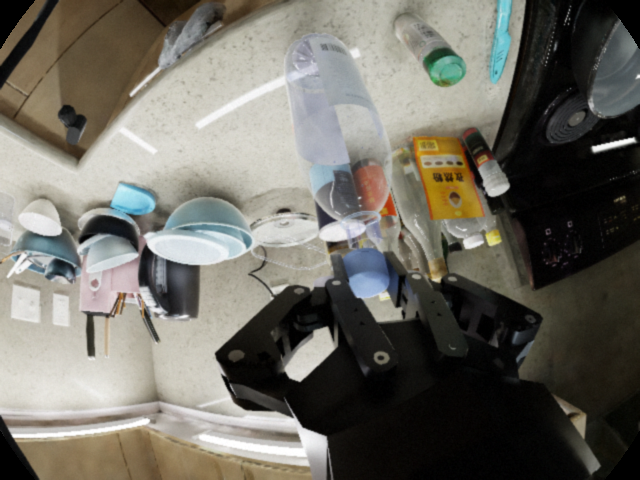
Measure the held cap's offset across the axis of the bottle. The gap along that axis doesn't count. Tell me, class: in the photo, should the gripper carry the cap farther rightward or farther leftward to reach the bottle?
It should carry it farther rightward.

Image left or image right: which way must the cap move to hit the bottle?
Image right

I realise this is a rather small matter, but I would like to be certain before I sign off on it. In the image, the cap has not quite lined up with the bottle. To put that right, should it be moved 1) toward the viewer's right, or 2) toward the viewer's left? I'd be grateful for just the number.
1

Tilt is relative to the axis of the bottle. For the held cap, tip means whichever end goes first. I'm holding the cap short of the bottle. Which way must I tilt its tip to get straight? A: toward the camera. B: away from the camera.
A
